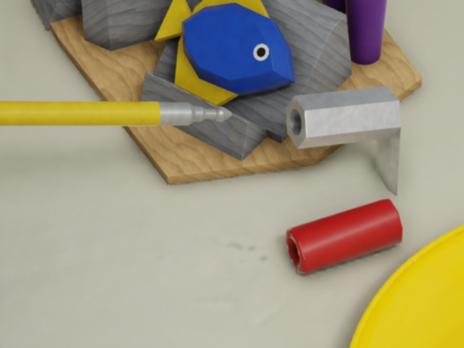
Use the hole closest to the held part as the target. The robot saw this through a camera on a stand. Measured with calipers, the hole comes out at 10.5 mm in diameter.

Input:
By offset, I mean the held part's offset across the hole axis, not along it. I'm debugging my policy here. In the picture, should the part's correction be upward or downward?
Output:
Downward

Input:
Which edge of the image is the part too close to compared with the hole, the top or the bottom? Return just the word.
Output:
top

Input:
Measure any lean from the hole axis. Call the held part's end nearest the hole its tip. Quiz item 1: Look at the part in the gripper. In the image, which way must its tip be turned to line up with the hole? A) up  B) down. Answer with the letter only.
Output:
A

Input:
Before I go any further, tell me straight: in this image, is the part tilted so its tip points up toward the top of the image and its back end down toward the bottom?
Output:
No

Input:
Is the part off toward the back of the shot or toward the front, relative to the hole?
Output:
Toward the back
